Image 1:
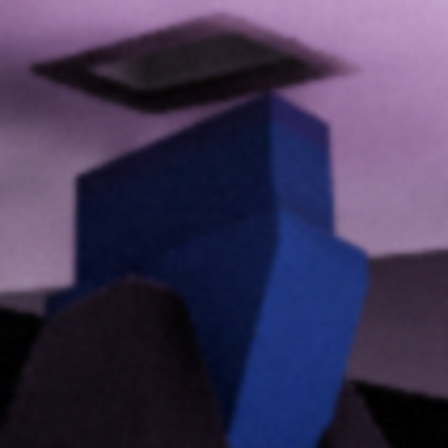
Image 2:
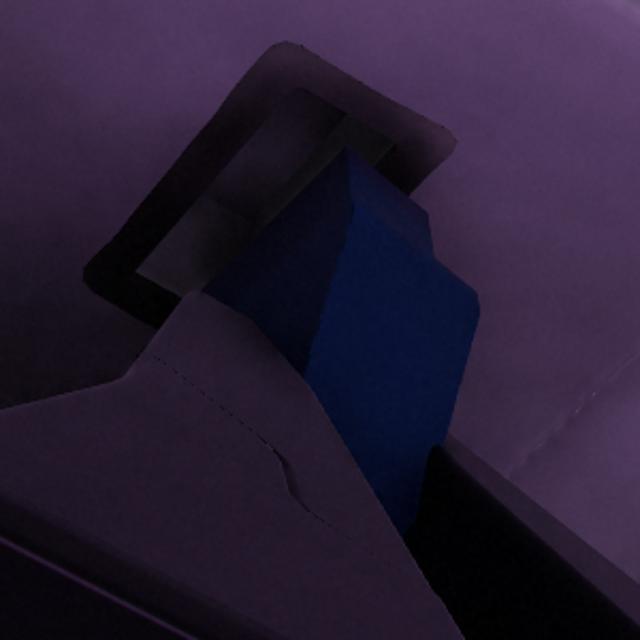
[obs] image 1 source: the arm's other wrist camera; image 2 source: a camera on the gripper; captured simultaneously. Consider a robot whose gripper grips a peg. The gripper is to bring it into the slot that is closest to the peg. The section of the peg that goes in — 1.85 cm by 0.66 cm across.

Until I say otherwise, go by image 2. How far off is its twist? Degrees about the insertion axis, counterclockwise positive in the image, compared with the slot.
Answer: -8

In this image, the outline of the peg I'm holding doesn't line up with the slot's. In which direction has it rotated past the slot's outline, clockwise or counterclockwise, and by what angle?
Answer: Clockwise, 8°.

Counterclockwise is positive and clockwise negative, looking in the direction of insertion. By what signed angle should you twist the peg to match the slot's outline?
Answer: +8°

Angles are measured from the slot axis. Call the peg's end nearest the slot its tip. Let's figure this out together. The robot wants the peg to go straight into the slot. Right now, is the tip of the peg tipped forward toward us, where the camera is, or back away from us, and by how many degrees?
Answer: Back away from us, 14 degrees.

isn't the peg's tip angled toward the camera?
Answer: no

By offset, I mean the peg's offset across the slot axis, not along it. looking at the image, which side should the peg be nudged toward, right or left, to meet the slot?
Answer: left

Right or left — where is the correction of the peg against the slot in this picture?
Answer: Left

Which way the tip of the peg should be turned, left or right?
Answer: It should be turned to the right.

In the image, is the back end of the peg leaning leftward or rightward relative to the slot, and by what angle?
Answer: Rightward, 6°

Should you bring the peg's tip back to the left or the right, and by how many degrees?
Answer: The right, 6°

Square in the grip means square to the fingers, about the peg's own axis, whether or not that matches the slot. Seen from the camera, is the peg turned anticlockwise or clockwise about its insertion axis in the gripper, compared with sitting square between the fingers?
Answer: Clockwise

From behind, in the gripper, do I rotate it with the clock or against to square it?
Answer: against
